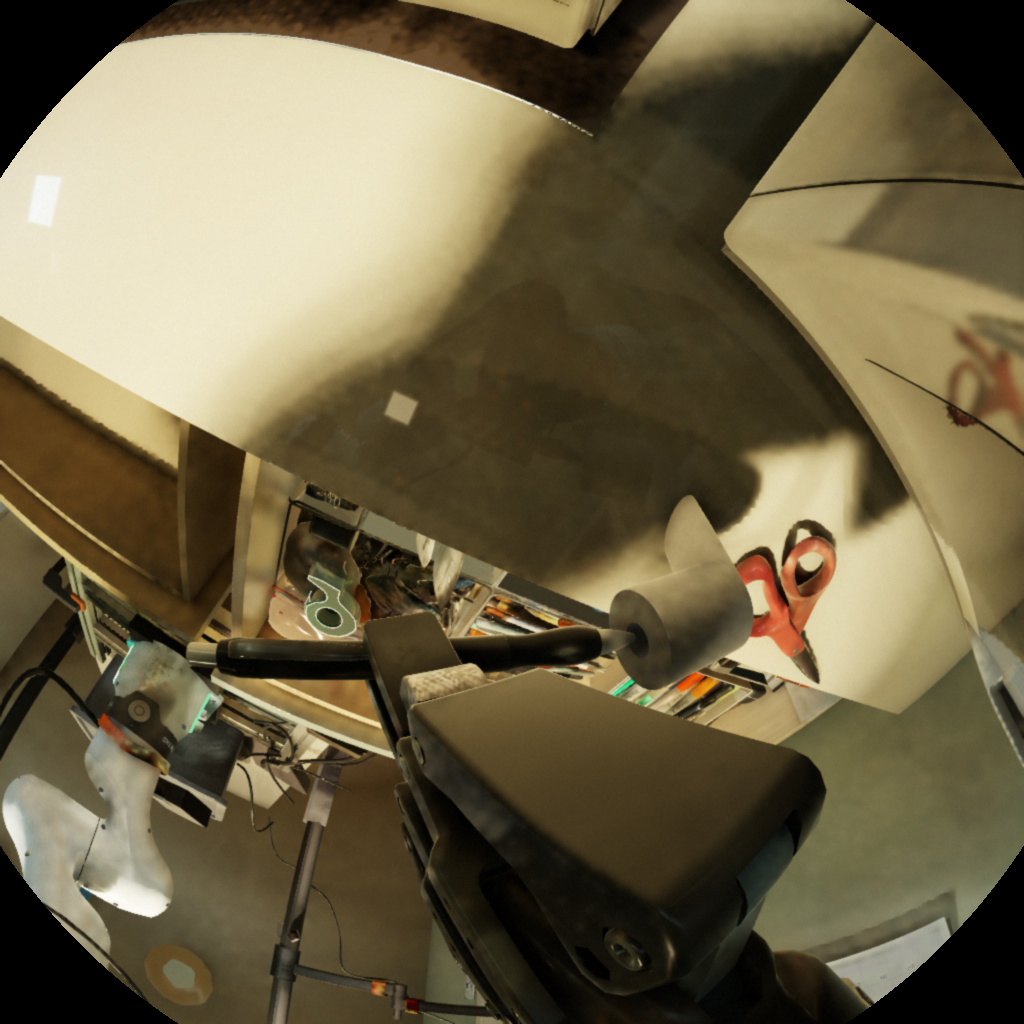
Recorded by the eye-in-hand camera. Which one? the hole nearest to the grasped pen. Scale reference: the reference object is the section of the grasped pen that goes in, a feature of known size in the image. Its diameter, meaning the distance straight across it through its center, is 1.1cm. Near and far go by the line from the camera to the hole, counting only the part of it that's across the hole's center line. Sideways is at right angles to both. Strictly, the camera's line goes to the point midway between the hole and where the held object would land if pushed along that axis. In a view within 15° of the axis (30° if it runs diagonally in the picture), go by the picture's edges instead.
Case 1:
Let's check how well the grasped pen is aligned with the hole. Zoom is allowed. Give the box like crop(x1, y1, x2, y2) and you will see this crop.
crop(540, 590, 670, 720)
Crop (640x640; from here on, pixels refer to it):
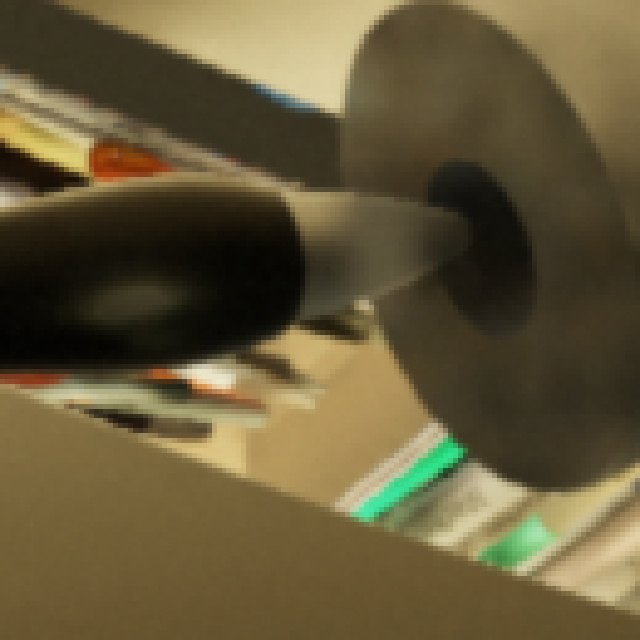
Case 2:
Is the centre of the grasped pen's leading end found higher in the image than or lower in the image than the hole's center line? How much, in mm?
Higher, 1.6 mm
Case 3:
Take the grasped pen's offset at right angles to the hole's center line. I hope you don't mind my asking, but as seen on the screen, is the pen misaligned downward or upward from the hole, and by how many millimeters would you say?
Upward, 1.6 mm
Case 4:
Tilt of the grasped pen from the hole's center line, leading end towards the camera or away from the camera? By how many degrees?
Away, 5 degrees
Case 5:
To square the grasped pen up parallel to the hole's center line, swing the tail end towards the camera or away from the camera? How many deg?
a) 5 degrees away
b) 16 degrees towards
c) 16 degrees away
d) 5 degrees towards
a
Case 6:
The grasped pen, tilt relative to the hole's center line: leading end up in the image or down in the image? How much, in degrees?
Down, 10 degrees
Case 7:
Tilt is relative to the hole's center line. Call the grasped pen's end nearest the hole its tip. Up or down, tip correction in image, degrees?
Up 10°
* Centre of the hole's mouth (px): (478, 250)
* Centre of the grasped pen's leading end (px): (463, 231)
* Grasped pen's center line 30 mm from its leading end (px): (87, 282)
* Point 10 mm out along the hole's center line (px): (362, 293)
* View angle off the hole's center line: 60 degrees
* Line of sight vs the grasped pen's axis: 55 degrees
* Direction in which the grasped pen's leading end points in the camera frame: [0.94, 0.02, 0.33]
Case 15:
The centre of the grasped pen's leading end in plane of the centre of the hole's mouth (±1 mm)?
Yes
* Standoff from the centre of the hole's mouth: 0.6 mm
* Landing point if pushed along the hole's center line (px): (470, 229)
